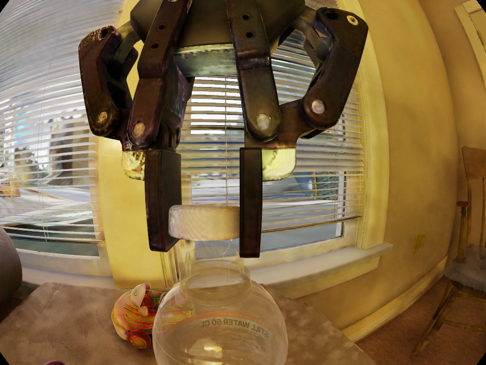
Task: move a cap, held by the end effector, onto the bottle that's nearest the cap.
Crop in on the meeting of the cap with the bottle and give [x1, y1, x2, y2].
[160, 160, 290, 290]
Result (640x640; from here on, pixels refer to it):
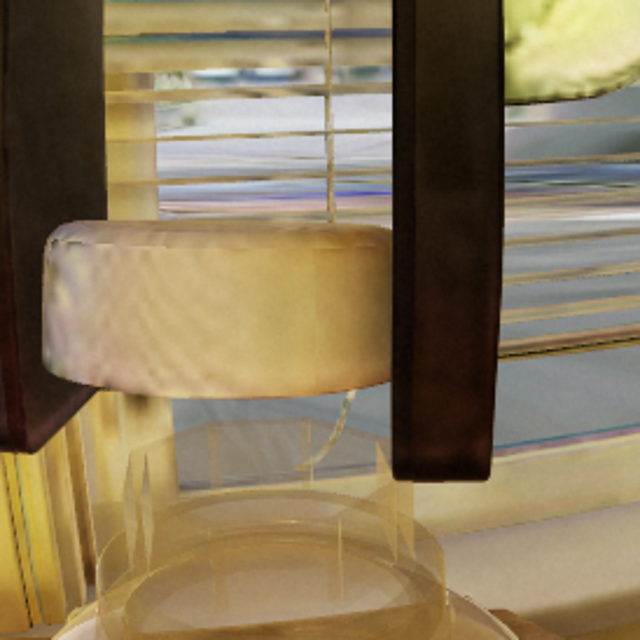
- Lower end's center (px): (227, 364)
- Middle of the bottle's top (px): (266, 467)
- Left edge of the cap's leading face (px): (45, 360)
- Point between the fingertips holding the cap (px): (229, 426)
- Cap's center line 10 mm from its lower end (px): (227, 237)
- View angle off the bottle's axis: 67 degrees
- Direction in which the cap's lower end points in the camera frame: [0.00, 1.00, -0.09]
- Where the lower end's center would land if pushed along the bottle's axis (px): (232, 461)
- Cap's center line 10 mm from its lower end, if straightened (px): (222, 239)
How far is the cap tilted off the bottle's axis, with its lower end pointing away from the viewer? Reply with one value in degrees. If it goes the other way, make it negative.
-8
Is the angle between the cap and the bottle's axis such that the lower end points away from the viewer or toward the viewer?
Toward
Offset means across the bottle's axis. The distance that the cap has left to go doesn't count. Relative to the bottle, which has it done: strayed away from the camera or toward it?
away
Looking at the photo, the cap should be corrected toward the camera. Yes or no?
Yes
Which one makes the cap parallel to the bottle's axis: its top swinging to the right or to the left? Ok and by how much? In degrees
Left, 2 degrees
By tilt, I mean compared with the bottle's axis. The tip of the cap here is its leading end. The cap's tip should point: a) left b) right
b
